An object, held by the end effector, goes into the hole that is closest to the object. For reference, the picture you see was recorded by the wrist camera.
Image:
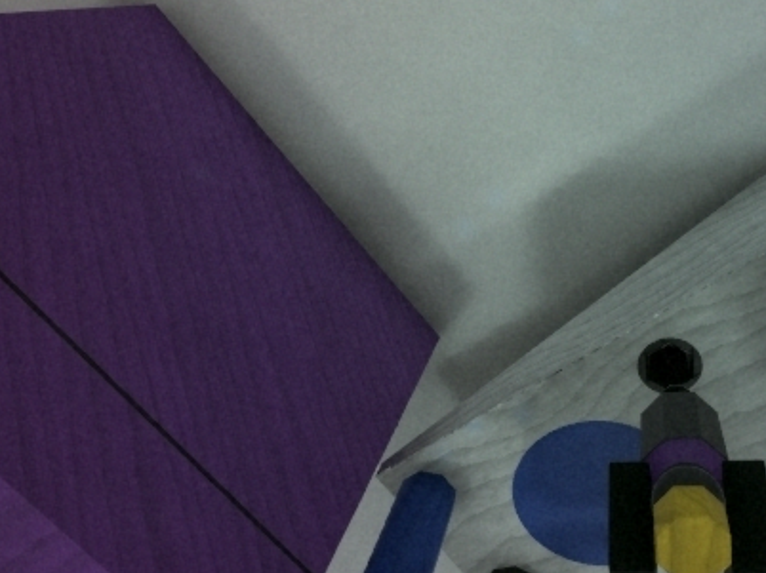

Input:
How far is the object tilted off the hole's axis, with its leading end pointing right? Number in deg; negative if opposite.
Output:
1
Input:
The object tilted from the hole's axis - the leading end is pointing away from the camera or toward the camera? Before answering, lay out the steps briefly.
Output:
If it were straight, the object would be seen about 33° from end-on
It's seen about 23° from end-on
Its back end leans 33 - 23 = 10° toward the camera, so its leading end points away from the camera
=> away
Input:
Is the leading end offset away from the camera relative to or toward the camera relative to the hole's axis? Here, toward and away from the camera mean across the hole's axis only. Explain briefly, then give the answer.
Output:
Leading end at (676, 397), hole at (669, 366)
Gap along the axis ≈ 8.9 mm
Pushed straight in, it lands at (673, 374)
Its miss has a component of 8.9 px away from the camera
Scale that way ≈ 4.03 px/mm
Offset = 8.9 / 4.03 = 2.2 mm
=> away
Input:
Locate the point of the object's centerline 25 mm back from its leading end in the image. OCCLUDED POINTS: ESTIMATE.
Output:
(682, 455)
